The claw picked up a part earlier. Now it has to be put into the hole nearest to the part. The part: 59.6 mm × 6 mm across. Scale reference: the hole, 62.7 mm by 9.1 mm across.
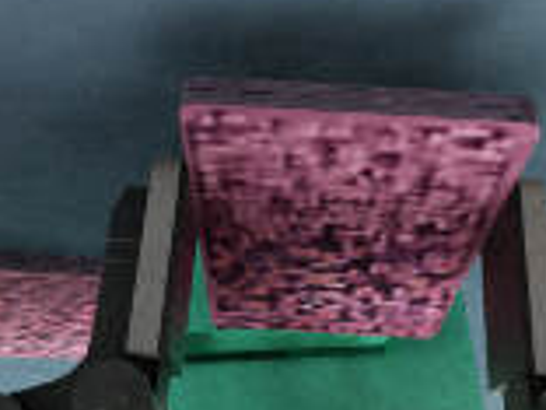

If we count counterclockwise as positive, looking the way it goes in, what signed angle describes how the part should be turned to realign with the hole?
7°
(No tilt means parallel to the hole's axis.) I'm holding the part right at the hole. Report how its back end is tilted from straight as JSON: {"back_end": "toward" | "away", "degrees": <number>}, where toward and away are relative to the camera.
{"back_end": "away", "degrees": 4}
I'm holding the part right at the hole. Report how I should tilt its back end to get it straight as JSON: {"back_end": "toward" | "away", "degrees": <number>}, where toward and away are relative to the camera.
{"back_end": "toward", "degrees": 4}
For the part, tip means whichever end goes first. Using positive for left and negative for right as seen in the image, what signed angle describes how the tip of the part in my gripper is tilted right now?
-4°
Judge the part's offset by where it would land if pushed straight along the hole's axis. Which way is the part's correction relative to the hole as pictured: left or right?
Left
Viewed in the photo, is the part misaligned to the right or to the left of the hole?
Right
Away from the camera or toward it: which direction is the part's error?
Away from the camera.
